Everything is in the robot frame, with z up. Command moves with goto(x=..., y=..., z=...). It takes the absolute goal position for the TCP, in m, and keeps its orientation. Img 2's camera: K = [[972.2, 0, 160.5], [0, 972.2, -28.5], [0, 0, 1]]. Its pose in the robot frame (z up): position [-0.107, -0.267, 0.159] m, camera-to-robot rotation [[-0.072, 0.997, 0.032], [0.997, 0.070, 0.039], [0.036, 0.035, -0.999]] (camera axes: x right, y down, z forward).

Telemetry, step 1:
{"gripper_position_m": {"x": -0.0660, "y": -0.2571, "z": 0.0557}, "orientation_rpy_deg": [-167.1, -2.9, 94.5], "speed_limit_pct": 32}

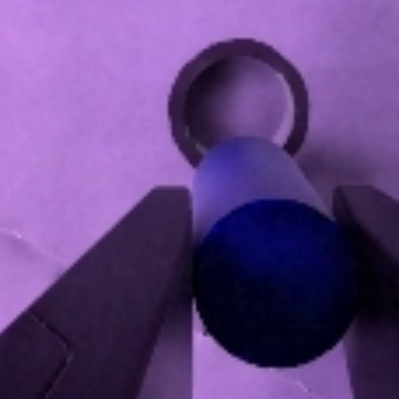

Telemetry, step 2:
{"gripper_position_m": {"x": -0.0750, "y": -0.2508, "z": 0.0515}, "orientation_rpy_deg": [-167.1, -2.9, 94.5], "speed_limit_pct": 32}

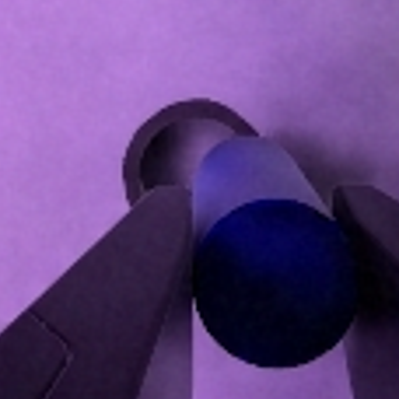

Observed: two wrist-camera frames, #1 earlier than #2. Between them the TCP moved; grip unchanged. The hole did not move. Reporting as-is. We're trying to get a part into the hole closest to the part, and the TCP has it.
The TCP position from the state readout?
{"x": -0.0750, "y": -0.2508, "z": 0.0515}
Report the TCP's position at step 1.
{"x": -0.0660, "y": -0.2571, "z": 0.0557}
